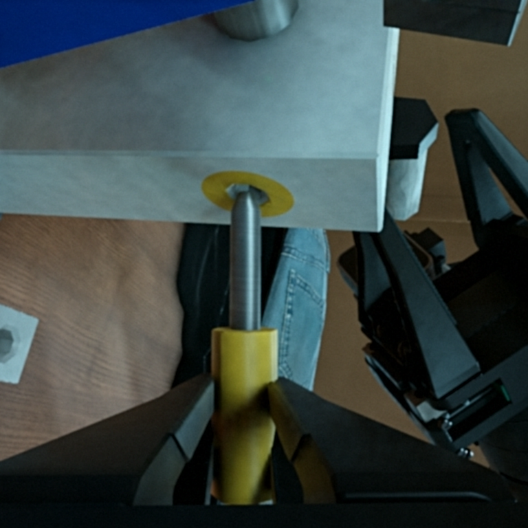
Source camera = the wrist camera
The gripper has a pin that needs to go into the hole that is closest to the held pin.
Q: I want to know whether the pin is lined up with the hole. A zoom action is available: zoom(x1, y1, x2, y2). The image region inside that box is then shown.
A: zoom(140, 130, 340, 330)
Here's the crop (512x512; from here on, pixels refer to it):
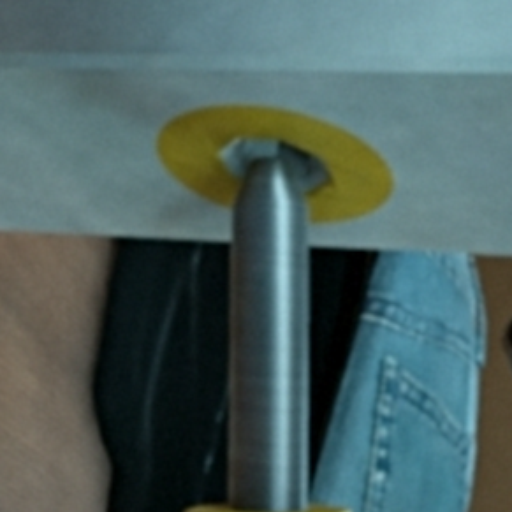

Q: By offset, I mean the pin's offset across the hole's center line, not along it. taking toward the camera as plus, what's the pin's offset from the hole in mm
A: +5 mm

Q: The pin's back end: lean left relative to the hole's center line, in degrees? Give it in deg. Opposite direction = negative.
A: -10

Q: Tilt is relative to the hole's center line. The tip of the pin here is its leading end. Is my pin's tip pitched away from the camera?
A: No.

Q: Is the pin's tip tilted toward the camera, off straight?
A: Yes.
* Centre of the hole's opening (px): [274, 168]
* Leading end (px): [270, 159]
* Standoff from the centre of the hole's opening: 1 mm
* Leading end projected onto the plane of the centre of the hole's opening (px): [272, 147]
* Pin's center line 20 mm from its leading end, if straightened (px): [236, 338]
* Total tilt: 18°
